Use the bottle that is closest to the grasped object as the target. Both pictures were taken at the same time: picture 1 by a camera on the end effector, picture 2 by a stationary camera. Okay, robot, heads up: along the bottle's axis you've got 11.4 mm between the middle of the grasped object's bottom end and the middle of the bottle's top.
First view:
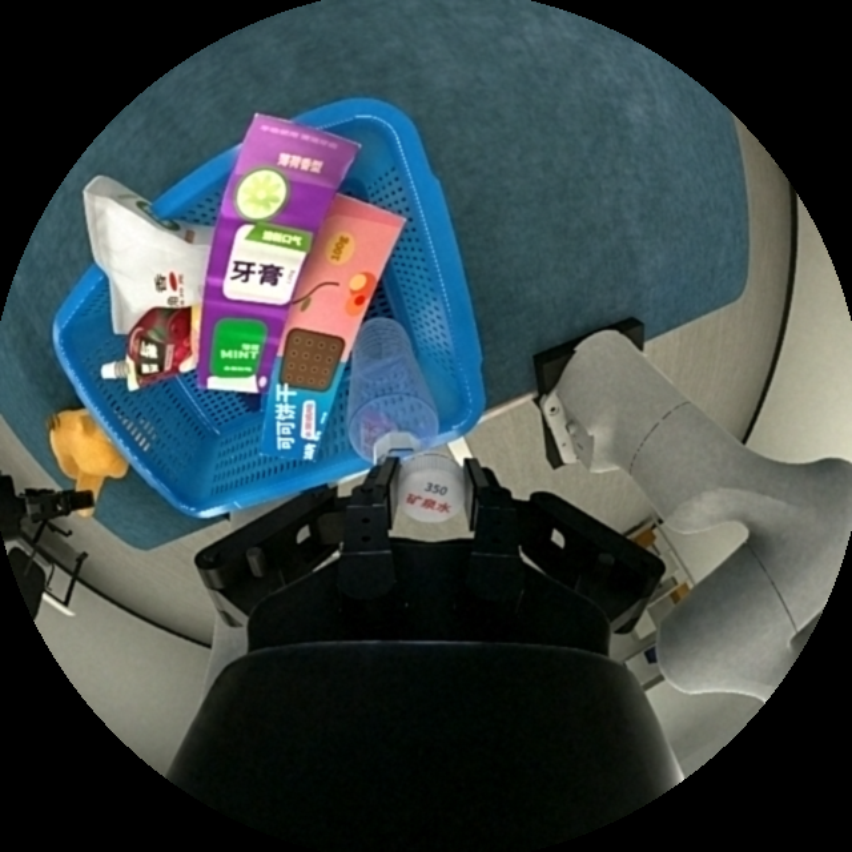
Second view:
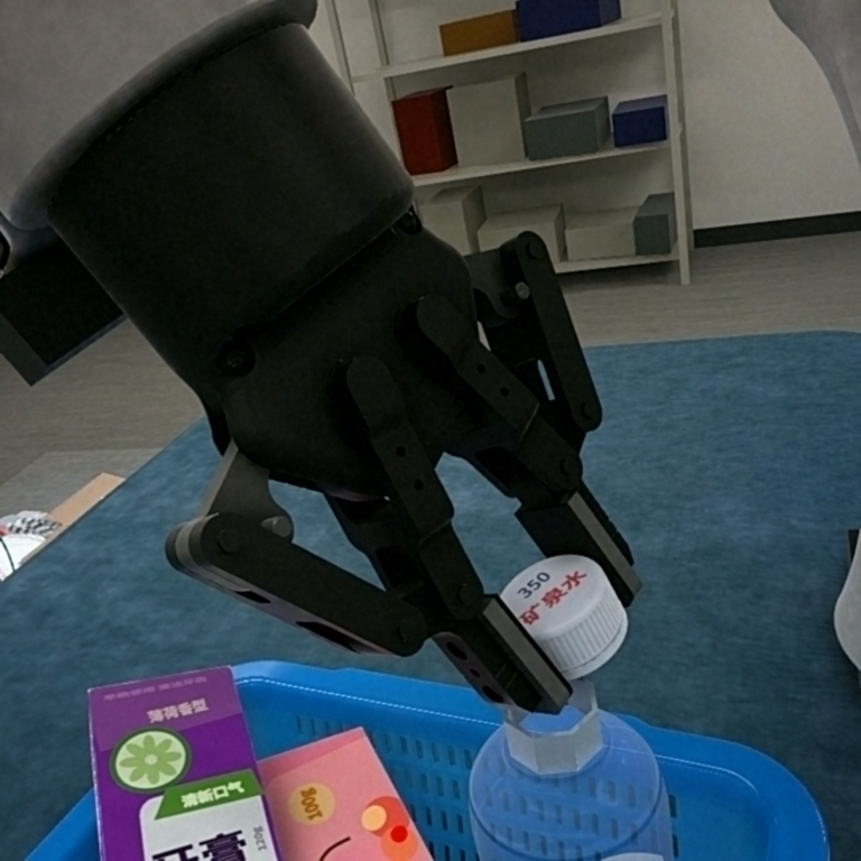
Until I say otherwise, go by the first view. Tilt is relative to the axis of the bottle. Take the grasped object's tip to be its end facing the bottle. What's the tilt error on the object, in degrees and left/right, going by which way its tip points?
10° right
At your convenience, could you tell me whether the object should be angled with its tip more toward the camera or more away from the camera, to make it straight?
Toward
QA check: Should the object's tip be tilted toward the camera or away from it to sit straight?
The tip should be tilted 13° toward the camera.
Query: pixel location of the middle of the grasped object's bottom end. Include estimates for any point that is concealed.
(431, 477)
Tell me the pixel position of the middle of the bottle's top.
(399, 466)
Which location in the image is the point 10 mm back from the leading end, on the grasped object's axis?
(431, 490)
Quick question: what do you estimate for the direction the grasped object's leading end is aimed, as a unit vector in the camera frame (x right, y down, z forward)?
[0.01, -0.44, 0.90]
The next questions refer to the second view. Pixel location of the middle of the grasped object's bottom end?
(571, 636)
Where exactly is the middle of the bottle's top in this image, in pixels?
(549, 701)
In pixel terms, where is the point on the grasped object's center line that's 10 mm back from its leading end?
(557, 611)
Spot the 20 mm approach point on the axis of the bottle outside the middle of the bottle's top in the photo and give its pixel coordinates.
(538, 644)
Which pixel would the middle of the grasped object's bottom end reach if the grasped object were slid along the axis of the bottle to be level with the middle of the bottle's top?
(576, 668)
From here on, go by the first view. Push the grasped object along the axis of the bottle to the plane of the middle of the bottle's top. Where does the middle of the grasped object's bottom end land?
(427, 462)
